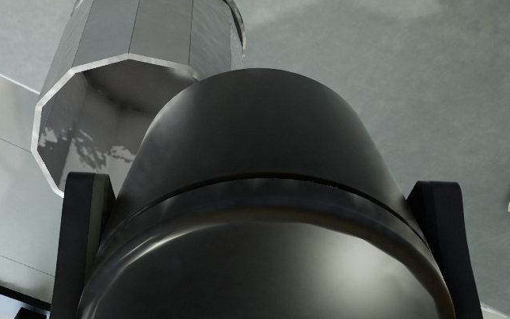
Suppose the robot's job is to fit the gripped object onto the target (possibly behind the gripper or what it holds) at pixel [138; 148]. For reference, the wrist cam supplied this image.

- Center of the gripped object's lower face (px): (255, 170)
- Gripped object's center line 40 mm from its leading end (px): (265, 305)
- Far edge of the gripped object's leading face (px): (246, 258)
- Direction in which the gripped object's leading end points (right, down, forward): [-0.01, -0.52, 0.85]
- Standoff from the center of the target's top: 11 mm
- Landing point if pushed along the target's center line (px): (253, 140)

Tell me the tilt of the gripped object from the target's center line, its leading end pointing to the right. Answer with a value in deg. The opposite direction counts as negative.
0

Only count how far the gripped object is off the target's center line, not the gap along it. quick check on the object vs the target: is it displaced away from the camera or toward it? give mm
toward the camera, 4 mm

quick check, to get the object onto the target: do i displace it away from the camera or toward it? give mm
away from the camera, 4 mm

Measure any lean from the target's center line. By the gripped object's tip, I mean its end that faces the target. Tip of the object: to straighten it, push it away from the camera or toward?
Toward

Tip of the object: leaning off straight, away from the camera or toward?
Away
